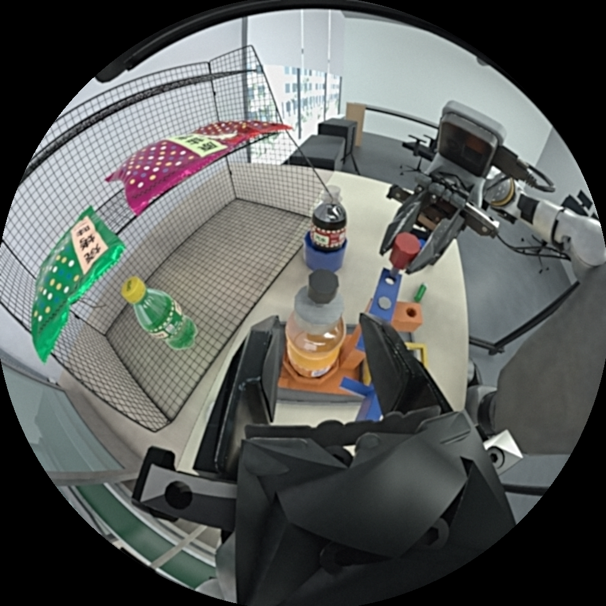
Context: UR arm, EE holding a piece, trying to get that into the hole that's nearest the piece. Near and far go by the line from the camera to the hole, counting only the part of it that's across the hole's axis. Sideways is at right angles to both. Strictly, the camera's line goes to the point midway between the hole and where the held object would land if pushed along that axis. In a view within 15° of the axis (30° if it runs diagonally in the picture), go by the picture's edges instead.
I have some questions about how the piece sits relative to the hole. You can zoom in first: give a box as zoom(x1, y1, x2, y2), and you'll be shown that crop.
zoom(340, 230, 440, 330)
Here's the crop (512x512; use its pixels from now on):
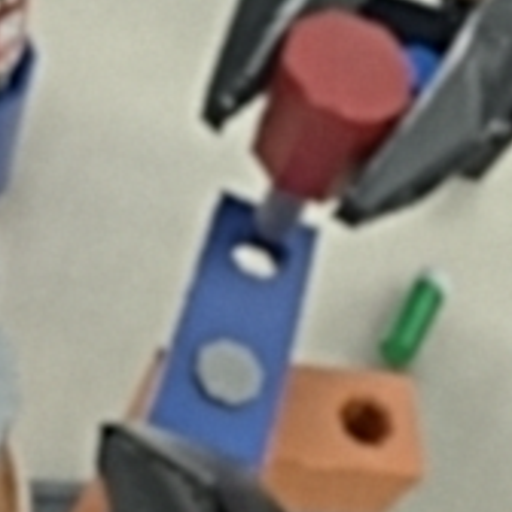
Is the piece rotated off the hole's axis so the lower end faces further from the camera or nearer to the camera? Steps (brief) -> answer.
If it were straight, the piece would be seen about 44° from end-on
It's seen about 35° from end-on
Its upper end leans 44 - 35 = 9° nearer to the camera, so its lower end points further from the camera
=> further
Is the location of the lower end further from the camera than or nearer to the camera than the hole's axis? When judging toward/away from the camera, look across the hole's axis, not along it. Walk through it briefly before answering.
Lower end at [271, 230], hole at [260, 249]
Gap along the axis ≈ 2.7 mm
Pushed straight in, it lands at [265, 241]
Its miss has a component of 10.0 px further from the camera
Scale that way ≈ 4.52 px/mm
Offset = 10.0 / 4.52 = 2.2 mm
=> further
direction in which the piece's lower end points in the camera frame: [0.11, 0.39, 0.91]
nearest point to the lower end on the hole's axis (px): [266, 239]
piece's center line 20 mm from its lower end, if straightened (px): [314, 146]
